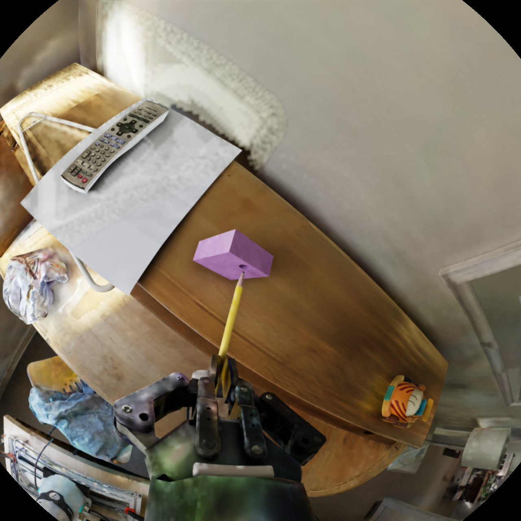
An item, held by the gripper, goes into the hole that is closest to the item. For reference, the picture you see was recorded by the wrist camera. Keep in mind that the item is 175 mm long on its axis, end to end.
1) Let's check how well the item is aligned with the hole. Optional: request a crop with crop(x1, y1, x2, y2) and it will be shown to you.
crop(190, 240, 290, 340)
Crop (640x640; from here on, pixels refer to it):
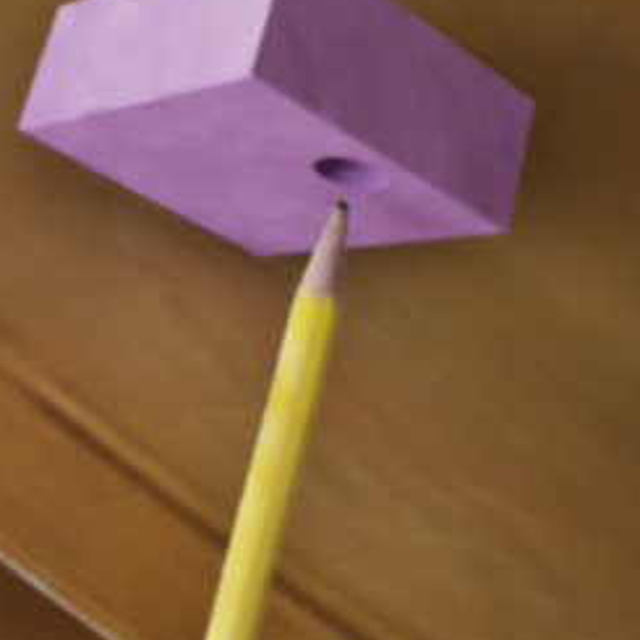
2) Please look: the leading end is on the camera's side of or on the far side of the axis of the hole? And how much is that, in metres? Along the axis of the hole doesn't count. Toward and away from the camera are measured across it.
far side, 0.0024 m
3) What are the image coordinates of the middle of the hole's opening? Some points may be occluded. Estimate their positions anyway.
(351, 173)
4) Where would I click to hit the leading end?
(343, 201)
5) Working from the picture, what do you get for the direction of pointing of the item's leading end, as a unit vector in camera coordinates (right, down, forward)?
[0.22, -0.90, 0.38]
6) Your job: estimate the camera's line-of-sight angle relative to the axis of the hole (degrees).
70°
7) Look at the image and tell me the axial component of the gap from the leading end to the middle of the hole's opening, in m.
0.0038 m
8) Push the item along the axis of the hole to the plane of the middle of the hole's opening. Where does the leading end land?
(349, 178)
